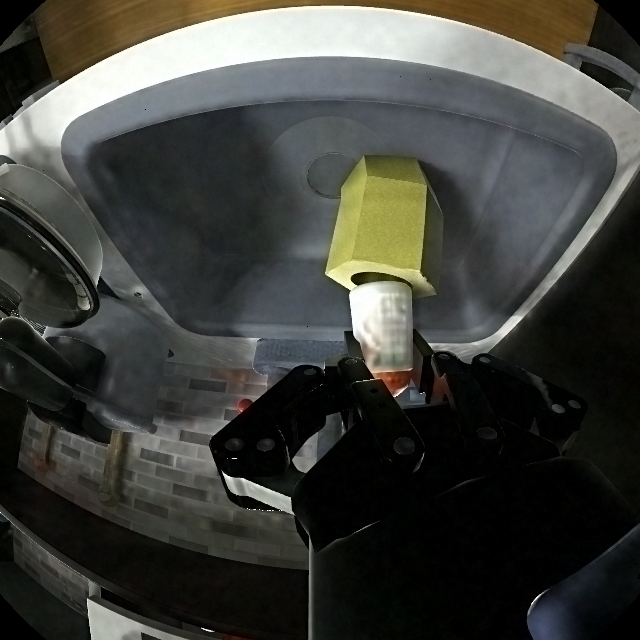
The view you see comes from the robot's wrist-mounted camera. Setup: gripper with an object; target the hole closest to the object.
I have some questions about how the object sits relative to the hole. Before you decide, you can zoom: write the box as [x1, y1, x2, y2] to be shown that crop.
[300, 230, 470, 400]
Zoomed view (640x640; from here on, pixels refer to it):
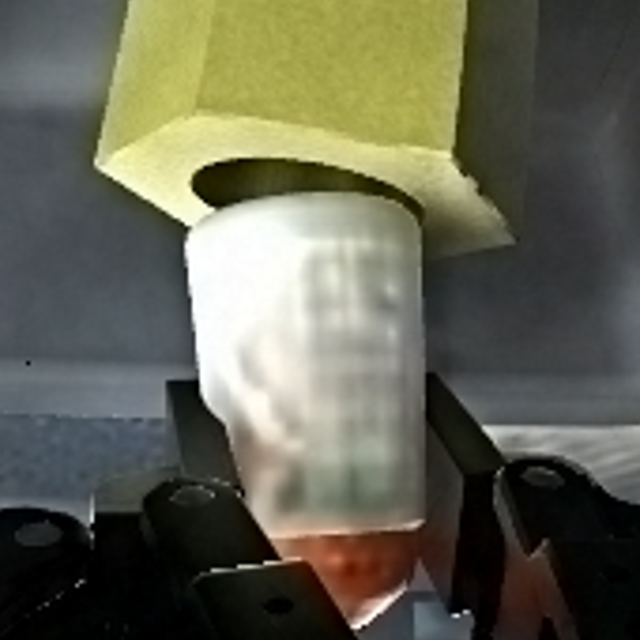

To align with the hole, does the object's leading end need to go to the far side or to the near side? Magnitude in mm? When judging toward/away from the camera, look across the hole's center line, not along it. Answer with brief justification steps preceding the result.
Leading end at [301, 222], hole at [308, 203]
Gap along the axis ≈ 3.8 mm
Pushed straight in, it lands at [305, 198]
Its miss has a component of 4.9 px to the near side
Scale that way ≈ 2.07 px/mm
Offset = 4.9 / 2.07 = 2.4 mm
Answer: 2.4 mm to the far side

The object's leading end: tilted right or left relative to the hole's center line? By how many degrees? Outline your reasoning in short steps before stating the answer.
Leading end at [301, 222]
50 mm back along its center line: [321, 560]
If it were straight, that would be at [240, 555]
The difference has a component of 81.2 px right
At about 6.94 px/mm, that's 81.2 / 6.94 = 11.7 mm
Its back end leans asin(11.7 / 50) = 14° that way, so its leading end points left
Answer: 14° left

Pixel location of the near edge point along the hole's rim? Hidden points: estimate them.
[314, 162]

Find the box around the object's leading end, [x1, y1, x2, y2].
[187, 187, 413, 250]

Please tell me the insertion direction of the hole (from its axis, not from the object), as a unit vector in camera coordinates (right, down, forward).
[0.20, -0.97, 0.16]
